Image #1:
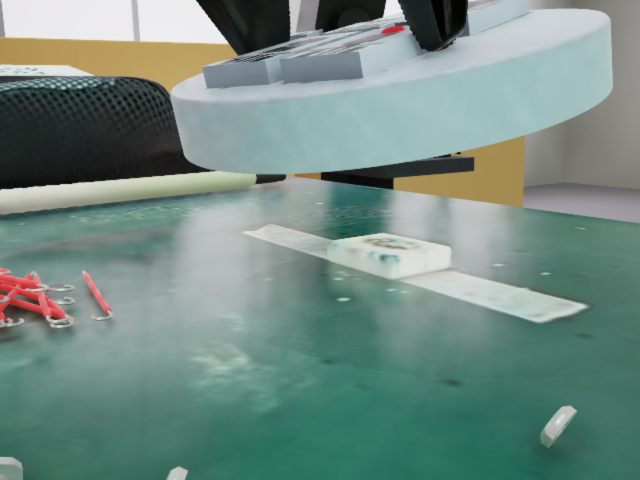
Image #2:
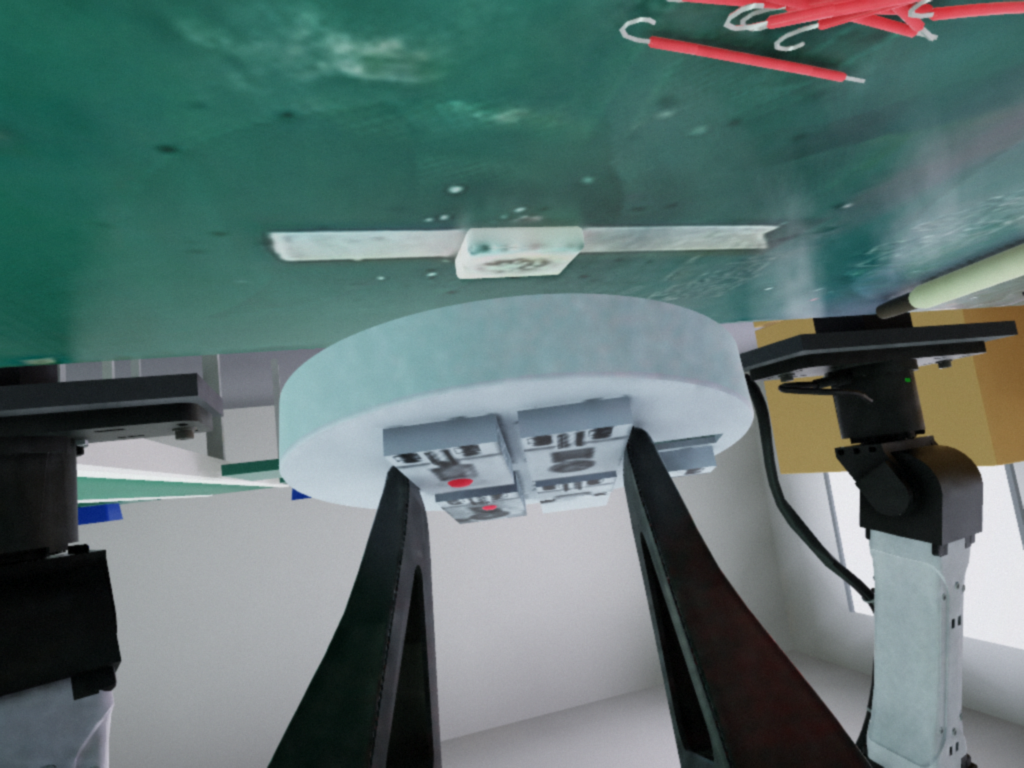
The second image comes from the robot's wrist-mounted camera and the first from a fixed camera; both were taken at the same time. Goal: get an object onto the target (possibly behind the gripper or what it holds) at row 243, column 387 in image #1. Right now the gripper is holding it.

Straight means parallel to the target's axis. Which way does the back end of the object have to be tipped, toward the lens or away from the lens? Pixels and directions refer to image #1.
Away from the lens
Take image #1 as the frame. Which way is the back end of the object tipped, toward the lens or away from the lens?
Toward the lens
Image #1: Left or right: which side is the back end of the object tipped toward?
Left
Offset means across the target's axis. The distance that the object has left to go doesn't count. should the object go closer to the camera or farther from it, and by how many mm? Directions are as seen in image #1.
farther from the camera, 9 mm
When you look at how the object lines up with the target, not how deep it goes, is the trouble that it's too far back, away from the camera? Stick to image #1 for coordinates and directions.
No
